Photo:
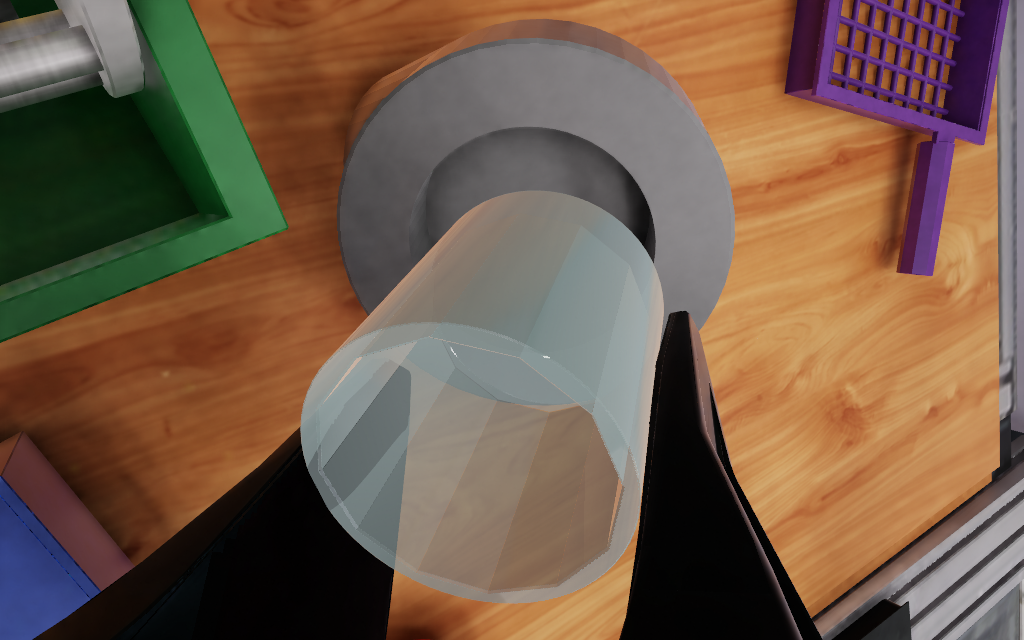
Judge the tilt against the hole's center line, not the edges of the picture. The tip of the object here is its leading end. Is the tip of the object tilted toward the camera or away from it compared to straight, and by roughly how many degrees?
Away from the camera, 2°
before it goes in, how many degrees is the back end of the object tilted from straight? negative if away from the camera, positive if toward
+2°
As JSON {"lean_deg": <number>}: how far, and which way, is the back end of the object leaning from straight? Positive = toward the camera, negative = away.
{"lean_deg": 2}
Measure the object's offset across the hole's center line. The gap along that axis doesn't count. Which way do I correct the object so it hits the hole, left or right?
left
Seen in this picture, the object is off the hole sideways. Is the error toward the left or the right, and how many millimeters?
Toward the right, 5 mm
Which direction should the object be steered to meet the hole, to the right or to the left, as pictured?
It should be steered to the left.
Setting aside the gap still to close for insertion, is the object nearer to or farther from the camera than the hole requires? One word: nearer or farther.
farther
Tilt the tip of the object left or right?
Left
